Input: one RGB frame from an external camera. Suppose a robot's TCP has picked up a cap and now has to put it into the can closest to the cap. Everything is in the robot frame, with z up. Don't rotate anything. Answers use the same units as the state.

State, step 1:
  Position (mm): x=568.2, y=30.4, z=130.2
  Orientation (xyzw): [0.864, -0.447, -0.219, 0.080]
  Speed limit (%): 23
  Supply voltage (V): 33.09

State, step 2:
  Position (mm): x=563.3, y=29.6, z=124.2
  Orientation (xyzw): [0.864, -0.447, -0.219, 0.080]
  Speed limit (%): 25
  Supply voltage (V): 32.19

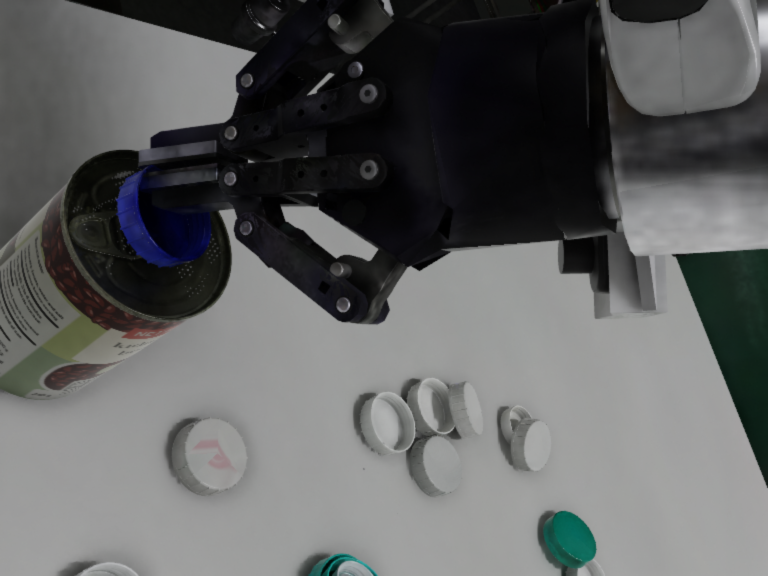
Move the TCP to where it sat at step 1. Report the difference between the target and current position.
x=4.9, y=0.8, z=6.0
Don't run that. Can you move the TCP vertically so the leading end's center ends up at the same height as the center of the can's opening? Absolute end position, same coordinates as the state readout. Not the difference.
x=563.3, y=29.6, z=117.8
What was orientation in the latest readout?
[0.864, -0.447, -0.219, 0.080]
